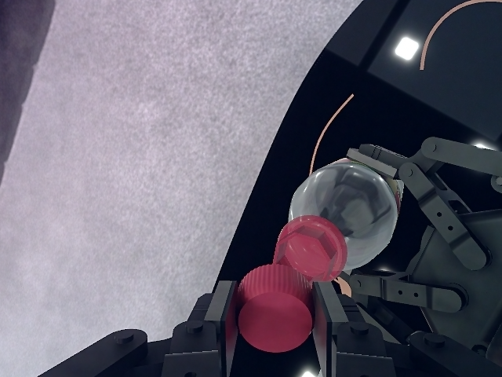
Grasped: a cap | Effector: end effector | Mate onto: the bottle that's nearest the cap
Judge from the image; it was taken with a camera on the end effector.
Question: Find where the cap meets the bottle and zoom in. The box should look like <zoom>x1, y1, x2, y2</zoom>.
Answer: <zoom>180, 187, 370, 377</zoom>
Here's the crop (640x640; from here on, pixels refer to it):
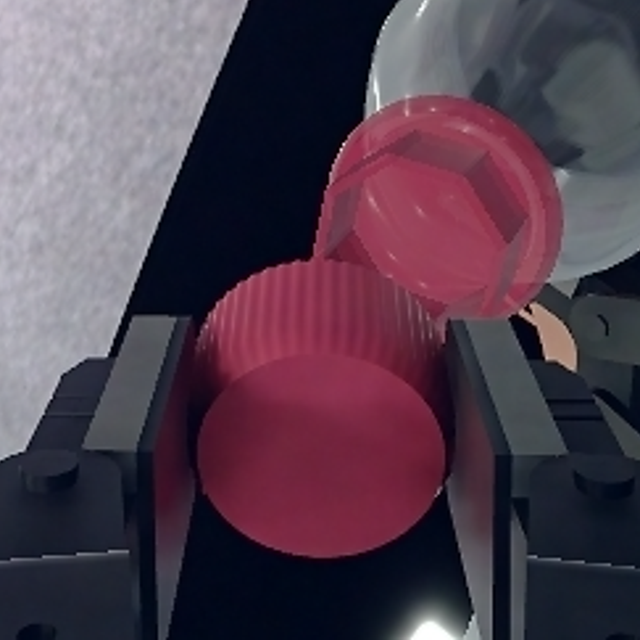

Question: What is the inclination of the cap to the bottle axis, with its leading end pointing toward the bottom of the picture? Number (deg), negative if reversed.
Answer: -11

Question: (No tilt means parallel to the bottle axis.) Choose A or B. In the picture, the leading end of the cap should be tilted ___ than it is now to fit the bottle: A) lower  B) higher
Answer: A

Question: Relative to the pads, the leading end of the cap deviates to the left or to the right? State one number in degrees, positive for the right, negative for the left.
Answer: 0

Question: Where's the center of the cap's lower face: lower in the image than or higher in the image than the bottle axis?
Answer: lower

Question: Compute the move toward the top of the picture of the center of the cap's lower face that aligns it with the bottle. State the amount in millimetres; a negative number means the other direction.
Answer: 13

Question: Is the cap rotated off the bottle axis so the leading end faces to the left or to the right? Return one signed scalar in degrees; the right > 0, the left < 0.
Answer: -19

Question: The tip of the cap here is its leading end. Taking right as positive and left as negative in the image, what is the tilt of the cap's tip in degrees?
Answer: -19°

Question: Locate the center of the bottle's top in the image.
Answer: (407, 253)

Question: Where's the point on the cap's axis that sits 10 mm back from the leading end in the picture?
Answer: (320, 423)

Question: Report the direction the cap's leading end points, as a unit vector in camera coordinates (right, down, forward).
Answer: [0.05, -0.35, 0.94]

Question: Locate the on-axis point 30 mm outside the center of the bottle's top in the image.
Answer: (327, 347)

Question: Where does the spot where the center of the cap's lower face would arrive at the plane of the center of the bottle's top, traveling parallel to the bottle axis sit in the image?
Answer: (342, 342)
